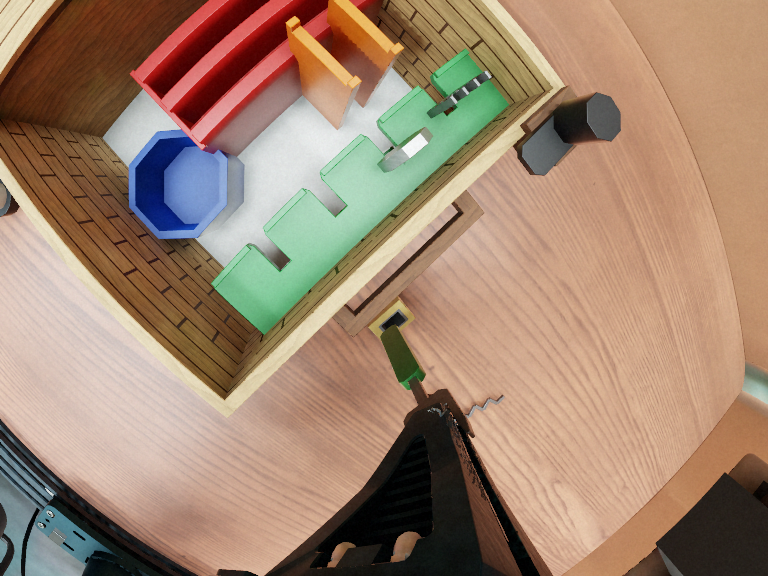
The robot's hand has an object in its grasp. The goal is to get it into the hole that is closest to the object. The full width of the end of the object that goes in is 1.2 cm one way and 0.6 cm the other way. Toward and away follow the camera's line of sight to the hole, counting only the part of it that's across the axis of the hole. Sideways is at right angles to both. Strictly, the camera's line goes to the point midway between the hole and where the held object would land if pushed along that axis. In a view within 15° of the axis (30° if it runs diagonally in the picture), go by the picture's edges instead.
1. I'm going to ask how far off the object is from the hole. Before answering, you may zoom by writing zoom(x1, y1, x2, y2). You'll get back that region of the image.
zoom(330, 290, 430, 390)
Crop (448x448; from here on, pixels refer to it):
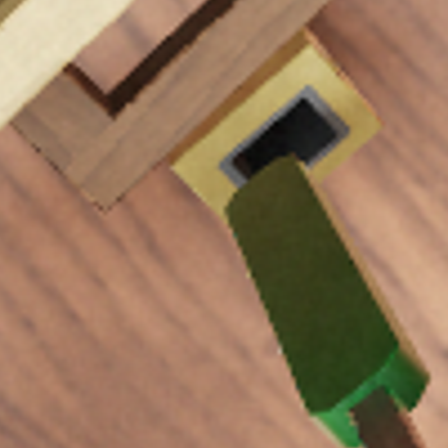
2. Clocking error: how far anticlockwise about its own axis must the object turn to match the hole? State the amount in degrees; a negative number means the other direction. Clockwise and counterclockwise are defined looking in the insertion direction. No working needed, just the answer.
2
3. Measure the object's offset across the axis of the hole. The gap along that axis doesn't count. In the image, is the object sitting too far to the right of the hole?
No
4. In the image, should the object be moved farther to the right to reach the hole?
Yes
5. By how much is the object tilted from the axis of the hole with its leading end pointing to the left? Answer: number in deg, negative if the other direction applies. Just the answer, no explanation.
-1
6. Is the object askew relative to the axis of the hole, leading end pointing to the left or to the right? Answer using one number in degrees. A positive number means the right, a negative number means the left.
1
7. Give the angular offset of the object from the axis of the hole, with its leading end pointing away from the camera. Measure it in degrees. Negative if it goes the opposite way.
1
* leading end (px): [268, 190]
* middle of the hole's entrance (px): [284, 148]
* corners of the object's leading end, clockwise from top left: [225, 198], [283, 150], [311, 182], [253, 229]
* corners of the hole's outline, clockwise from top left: [228, 161], [304, 95], [339, 135], [265, 199]
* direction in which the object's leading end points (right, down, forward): [-0.16, -0.24, 0.96]
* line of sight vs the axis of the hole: 23°
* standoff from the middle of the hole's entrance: 15.1 mm
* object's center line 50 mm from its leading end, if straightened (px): [356, 356]
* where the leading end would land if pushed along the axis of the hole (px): [248, 152]
